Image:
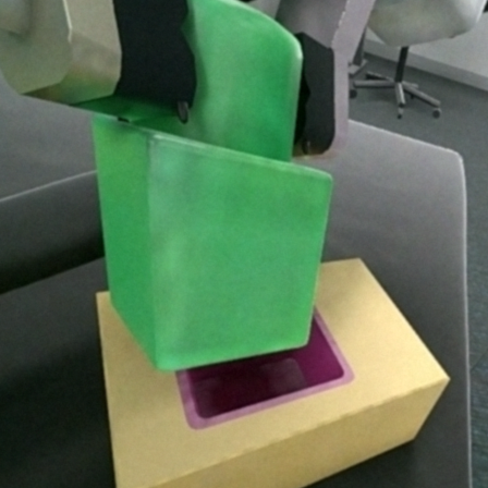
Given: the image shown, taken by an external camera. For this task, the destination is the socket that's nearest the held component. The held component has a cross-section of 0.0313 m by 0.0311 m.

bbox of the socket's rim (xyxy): [169, 288, 347, 421]
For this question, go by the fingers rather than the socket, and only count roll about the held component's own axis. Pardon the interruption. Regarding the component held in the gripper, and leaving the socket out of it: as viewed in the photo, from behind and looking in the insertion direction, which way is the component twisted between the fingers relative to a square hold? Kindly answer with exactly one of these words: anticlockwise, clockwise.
clockwise
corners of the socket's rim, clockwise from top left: (169, 310), (298, 288), (347, 376), (198, 421)
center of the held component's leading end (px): (212, 326)
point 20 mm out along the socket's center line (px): (254, 281)
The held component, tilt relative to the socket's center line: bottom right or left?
left
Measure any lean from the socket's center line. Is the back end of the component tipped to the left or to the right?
right
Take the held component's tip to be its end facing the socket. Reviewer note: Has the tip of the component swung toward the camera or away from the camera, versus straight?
The tip has swung 19.8° toward the camera.
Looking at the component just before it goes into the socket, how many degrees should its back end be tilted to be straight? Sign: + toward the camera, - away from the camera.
+19.8°
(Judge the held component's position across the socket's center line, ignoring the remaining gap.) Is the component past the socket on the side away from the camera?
No
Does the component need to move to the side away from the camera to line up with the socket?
Yes
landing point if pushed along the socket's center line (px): (217, 352)
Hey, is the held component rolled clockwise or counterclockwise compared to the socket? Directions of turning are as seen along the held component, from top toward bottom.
counterclockwise
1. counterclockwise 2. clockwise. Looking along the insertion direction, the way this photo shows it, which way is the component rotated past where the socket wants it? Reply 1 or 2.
1
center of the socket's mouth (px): (257, 343)
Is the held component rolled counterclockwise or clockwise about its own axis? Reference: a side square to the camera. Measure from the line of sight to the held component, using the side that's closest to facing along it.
counterclockwise
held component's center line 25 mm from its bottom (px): (216, 210)
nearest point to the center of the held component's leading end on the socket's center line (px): (256, 317)
